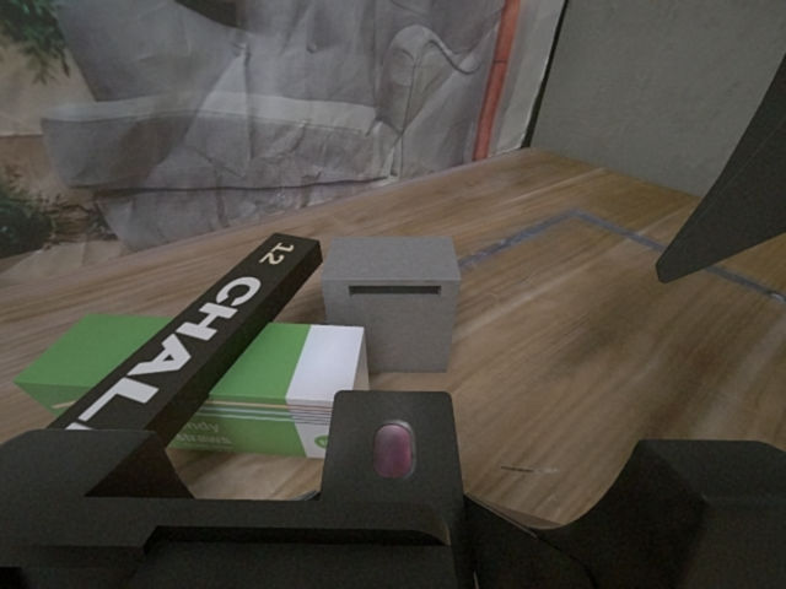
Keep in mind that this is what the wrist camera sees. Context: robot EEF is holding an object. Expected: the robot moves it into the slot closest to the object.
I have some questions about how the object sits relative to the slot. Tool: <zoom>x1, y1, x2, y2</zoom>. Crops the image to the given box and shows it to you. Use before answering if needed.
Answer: <zoom>190, 270, 490, 570</zoom>
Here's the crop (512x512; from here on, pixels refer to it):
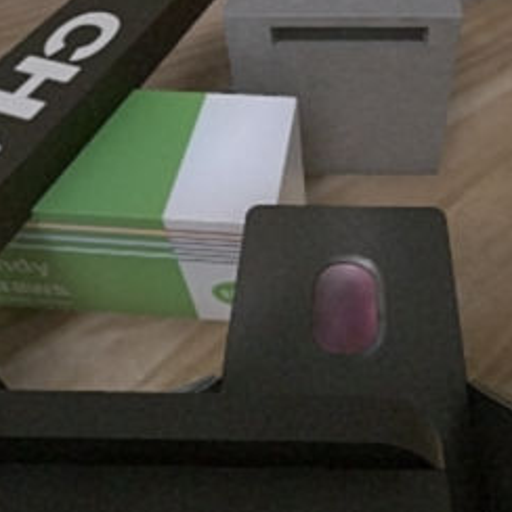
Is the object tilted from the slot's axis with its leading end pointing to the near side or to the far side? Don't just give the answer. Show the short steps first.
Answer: If it were straight, the object would be seen about 57° from end-on
It's seen about 60° from end-on
Its back end leans 60 - 57 = 3° to the far side, so its leading end points to the near side
Answer: Near side
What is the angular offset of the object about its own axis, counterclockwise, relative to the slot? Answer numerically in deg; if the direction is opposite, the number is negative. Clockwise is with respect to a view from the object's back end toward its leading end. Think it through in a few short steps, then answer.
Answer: Across its leading end, its midline runs from x=251, y=211 to x=440, y=213
Matched to the slot, that would run from x=251, y=211 to x=441, y=213
So it's rolled about 1° clockwise
Answer: -1
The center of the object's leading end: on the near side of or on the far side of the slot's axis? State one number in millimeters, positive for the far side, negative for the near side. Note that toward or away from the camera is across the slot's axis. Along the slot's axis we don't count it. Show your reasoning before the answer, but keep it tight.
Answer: Leading end at x=346, y=212, slot at x=349, y=37
Gap along the axis ≈ 74.5 mm
Pushed straight in, it lands at x=348, y=54
Its miss has a component of 17.4 px to the far side
Scale that way ≈ 1.85 px/mm
Offset = 17.4 / 1.85 = 9.4 mm
Answer: +9.4
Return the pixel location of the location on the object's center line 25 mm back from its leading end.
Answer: x=345, y=293
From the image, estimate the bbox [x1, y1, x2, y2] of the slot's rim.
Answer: [269, 26, 428, 48]
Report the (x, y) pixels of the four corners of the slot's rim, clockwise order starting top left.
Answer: x=269, y=26, x=428, y=27, x=426, y=48, x=272, y=47
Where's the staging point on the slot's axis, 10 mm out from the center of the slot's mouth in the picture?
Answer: x=349, y=53
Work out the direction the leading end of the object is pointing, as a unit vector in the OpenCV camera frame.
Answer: [0.01, -0.69, 0.72]
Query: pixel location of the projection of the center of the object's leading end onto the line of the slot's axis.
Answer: x=347, y=194
